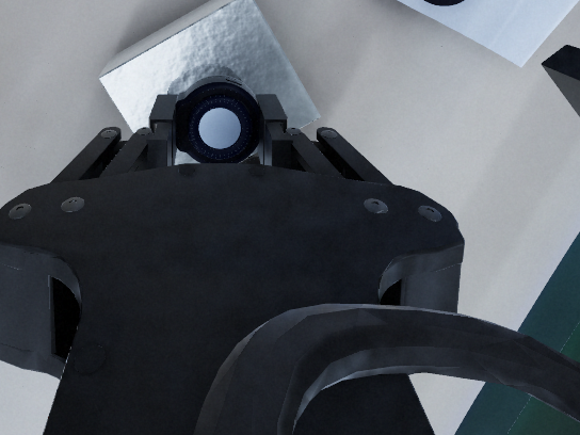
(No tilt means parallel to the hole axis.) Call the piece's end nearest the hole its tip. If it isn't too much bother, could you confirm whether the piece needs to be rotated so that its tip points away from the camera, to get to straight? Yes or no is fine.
No
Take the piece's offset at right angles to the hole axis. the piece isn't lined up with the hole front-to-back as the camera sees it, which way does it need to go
back, away from the camera
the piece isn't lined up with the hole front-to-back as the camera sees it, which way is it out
forward, toward the camera
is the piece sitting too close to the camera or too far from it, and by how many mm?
too close to the camera, 3.2 mm
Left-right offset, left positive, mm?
-2.9 mm
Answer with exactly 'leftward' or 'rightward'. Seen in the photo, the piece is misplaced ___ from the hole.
rightward
